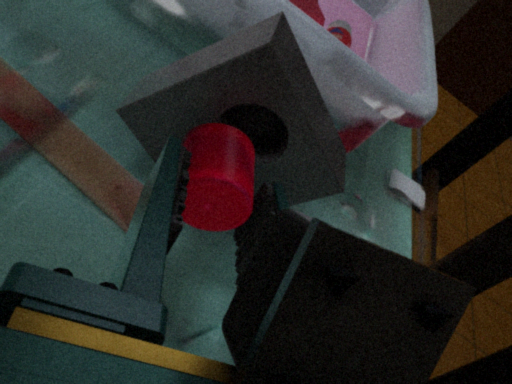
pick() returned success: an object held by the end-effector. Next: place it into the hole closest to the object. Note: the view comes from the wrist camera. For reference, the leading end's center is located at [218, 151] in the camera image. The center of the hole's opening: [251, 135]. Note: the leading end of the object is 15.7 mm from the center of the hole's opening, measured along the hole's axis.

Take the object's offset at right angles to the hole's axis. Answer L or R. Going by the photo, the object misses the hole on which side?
L

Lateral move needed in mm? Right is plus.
10.2 mm

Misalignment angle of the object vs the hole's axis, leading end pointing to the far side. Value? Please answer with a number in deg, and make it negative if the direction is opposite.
-3

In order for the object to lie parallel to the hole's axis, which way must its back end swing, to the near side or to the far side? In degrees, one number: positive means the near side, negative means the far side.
3

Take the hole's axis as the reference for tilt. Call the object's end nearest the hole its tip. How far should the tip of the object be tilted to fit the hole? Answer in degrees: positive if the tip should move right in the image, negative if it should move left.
+9°

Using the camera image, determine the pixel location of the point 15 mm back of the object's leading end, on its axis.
[213, 178]

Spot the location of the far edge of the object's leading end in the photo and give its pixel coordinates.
[208, 176]

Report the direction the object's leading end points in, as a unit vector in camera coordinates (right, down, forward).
[0.05, -0.73, 0.68]

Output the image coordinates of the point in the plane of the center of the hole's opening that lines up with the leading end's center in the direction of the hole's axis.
[227, 129]
